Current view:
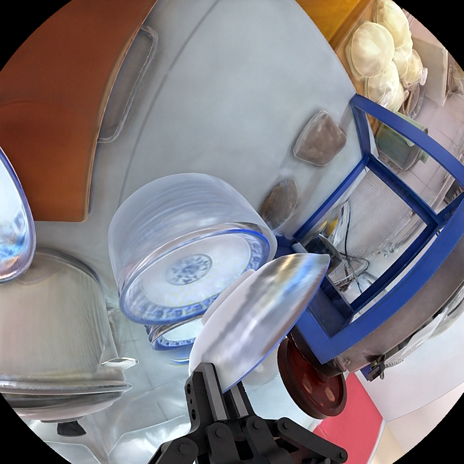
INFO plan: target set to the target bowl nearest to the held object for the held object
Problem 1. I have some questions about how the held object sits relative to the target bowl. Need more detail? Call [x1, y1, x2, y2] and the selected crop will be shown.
[70, 130, 350, 410]
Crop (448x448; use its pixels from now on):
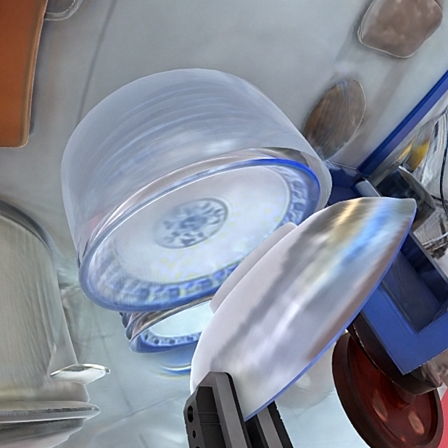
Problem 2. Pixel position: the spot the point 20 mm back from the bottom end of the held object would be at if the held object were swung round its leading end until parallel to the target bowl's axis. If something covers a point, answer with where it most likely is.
[268, 296]
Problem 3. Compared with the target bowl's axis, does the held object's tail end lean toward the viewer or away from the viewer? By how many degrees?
7° away
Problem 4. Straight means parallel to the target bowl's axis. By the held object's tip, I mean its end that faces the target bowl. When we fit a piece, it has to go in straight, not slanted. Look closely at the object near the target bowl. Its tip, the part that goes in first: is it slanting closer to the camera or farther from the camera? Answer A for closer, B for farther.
A
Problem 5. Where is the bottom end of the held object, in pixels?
[252, 267]
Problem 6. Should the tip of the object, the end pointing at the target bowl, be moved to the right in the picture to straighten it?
Yes
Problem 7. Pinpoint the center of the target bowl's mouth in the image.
[210, 255]
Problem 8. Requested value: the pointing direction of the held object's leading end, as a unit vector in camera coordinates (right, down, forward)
[-0.73, -0.58, 0.36]
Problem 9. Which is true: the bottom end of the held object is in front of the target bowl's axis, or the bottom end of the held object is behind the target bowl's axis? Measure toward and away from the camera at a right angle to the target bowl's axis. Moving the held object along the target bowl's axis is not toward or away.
in front
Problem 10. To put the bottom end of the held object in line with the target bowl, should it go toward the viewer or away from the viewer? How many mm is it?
23 mm away
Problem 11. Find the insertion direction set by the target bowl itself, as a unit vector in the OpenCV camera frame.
[-0.47, -0.69, 0.55]
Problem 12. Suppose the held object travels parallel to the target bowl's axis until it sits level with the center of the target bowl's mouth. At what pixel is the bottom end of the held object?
[231, 229]
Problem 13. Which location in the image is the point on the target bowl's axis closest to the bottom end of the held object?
[229, 291]
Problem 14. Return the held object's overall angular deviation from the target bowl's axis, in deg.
20
